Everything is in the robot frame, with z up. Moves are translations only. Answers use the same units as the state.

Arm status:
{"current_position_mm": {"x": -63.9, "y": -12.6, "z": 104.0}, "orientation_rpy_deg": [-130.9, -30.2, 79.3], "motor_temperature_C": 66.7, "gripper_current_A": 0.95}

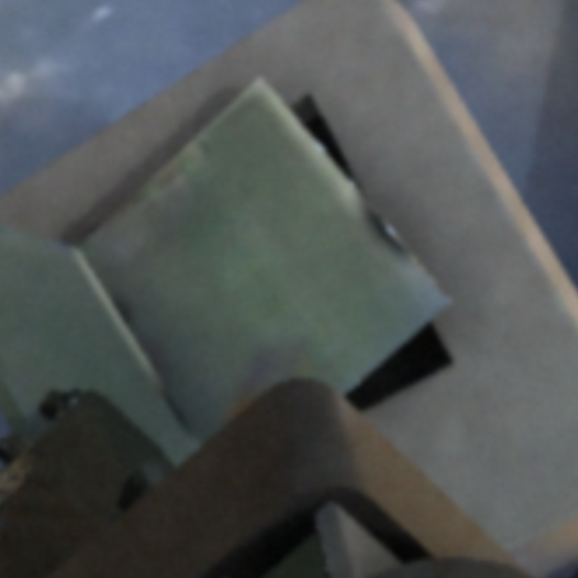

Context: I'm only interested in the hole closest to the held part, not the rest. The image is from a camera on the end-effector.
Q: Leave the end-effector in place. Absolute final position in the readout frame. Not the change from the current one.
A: {"x": -63.9, "y": -12.6, "z": 104.0}
